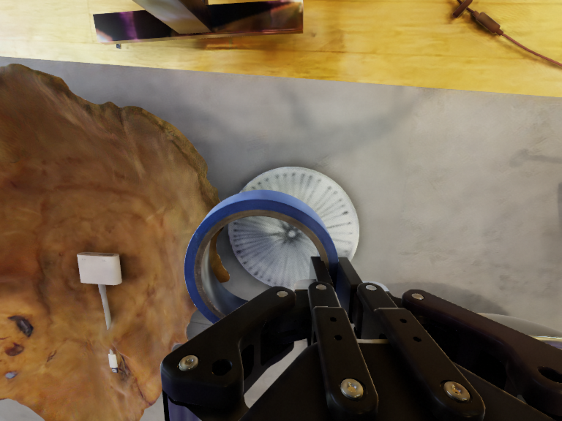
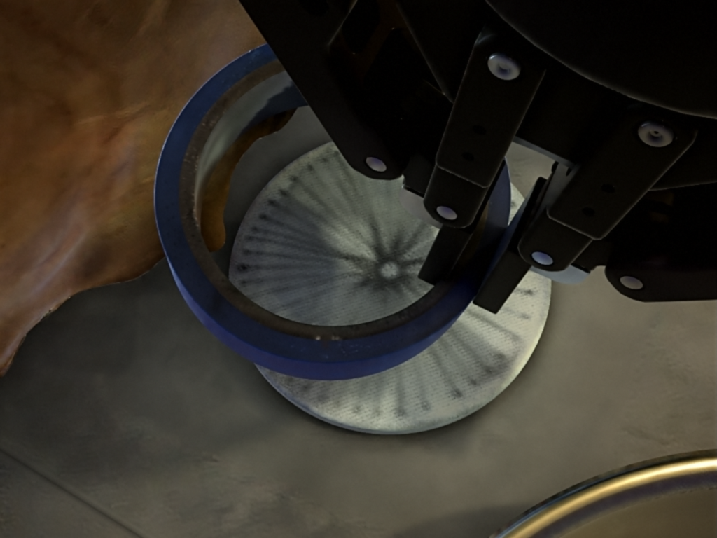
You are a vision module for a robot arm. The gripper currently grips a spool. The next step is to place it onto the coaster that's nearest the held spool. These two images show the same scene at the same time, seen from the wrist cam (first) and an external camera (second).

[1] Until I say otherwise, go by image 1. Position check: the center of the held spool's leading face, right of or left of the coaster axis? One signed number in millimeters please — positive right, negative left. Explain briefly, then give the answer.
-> Leading end at (263, 256), coaster at (291, 233)
Gap along the axis ≈ 33.4 mm
Pushed straight on, it lands at (271, 238)
Its miss has a component of 17.9 px left
Scale that way ≈ 1.25 px/mm
Offset = 17.9 / 1.25 = 14.3 mm
Final answer: -14.3
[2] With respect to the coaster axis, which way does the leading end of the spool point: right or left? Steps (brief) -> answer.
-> Leading end at (263, 256)
20 mm back along its center line: (261, 272)
If it were straight, that would be at (257, 271)
The difference has a component of 4.1 px right
At about 1.63 px/mm, that's 4.1 / 1.63 = 2.5 mm
Its tail end leans asin(2.5 / 20) = 7° that way, so its leading end points left
Final answer: left
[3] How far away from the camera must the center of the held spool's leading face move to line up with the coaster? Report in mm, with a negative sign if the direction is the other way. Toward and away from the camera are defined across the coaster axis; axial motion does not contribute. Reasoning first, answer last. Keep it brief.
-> Image 1: leading end at (263, 256), coaster at (291, 233)
Image 2: leading end at (330, 219), coaster at (389, 269)
Let g be the gap along the axis, d the offset away from image 1's camera, and s the offset to the right in image 1
s ≈ -14.3 mm
In image 1 it looks 20.0 mm out along the axis: 0.37 g + 0.92 d + 0.08 s = 20.0
In image 2 it looks 14.4 mm out along the axis: 0.38 g - 0.71 d - 0.6 s = 14.4
Solving: g = 33.3 mm, d = 9.6 mm
Final answer: -9.6
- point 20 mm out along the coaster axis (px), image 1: (289, 243)
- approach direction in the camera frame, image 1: [0.12, -0.28, 0.95]
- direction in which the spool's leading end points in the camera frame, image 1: [0.00, -0.30, 0.95]
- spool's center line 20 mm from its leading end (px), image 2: (333, 191)
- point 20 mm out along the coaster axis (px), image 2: (389, 244)
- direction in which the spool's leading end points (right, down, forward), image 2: [-0.08, 0.31, 0.95]
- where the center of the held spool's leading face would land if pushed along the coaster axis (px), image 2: (336, 263)
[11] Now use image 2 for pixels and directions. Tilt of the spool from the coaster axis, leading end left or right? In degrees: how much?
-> left, 6 degrees
